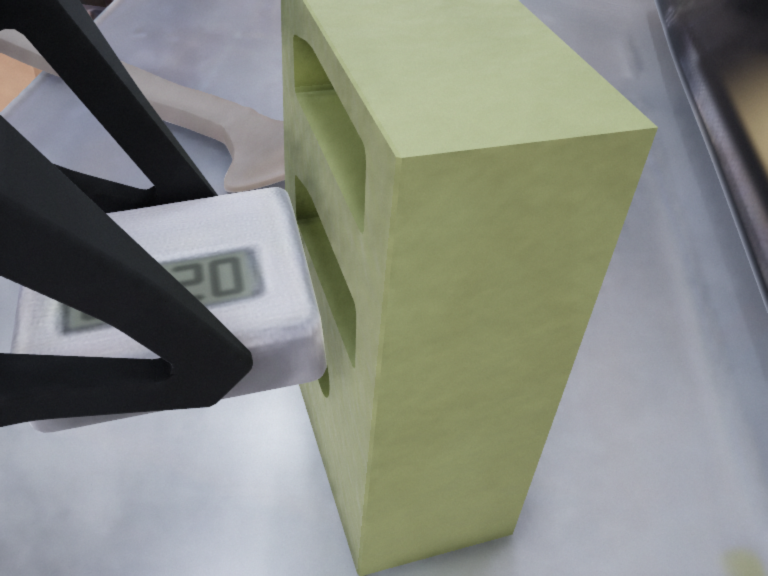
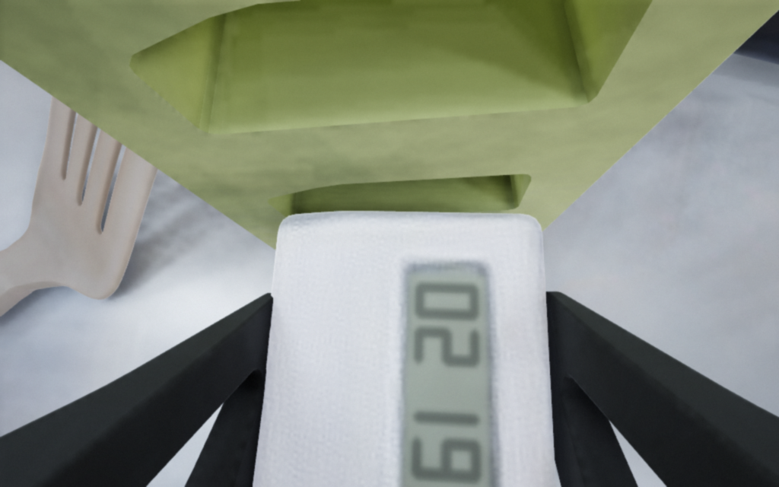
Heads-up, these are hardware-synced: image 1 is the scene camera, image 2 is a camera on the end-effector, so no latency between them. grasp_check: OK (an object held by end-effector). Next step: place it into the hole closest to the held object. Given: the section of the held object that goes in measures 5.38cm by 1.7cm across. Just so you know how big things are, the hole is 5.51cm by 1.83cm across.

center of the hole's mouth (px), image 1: (322, 257)
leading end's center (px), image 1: (305, 266)
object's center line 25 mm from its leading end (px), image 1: (193, 287)
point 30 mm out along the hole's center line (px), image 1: (188, 277)
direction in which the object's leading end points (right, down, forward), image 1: [0.97, -0.18, 0.15]
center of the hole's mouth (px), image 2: (397, 200)
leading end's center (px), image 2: (407, 219)
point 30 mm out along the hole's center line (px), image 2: (403, 345)
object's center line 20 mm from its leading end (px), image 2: (404, 315)
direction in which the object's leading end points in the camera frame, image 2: [0.04, -0.98, 0.20]
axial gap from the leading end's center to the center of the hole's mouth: 4.3 mm
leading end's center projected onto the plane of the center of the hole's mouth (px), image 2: (406, 201)
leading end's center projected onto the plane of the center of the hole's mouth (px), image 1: (324, 263)
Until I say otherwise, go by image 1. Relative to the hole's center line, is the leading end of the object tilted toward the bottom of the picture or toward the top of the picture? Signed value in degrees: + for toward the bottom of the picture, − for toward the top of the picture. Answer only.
-1
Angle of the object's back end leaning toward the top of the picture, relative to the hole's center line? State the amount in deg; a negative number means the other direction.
-1
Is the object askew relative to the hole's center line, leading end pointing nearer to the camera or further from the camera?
nearer
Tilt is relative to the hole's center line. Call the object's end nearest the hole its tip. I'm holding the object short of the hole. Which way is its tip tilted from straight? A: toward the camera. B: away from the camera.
A
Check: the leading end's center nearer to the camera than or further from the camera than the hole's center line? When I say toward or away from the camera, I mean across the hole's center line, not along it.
nearer
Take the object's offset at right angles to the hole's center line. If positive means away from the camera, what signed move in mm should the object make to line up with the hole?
+1.0 mm
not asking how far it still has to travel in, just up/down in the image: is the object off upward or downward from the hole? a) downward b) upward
a
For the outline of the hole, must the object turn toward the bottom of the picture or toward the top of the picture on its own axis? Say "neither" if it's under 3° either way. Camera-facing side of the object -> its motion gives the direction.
neither
